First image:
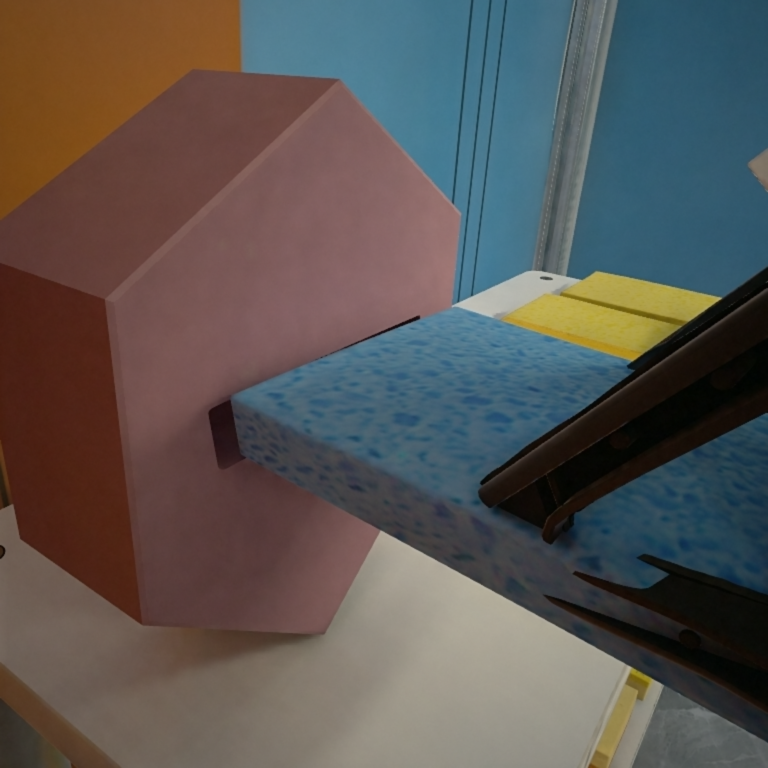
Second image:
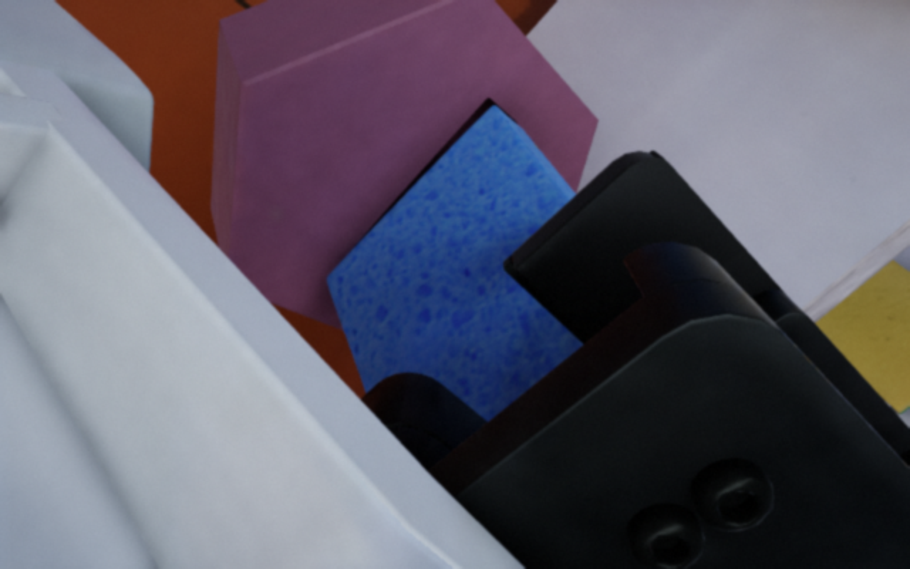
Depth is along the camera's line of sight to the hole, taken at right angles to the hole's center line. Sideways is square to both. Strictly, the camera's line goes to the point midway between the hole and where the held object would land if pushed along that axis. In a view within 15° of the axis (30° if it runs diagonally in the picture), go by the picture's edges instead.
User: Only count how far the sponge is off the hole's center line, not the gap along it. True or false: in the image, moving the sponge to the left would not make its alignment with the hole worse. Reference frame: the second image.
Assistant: False
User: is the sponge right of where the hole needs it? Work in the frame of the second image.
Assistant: no
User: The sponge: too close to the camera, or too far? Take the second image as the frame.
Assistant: Too close
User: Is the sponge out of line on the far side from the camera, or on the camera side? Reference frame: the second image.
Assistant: On the camera side, 5 mm.
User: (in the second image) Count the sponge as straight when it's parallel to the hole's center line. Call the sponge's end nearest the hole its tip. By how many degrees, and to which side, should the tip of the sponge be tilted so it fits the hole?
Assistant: 3° to the left
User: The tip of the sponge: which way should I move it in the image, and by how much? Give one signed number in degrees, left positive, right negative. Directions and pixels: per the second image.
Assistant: 3°
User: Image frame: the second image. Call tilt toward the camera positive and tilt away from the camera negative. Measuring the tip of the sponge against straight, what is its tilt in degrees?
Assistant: +2°
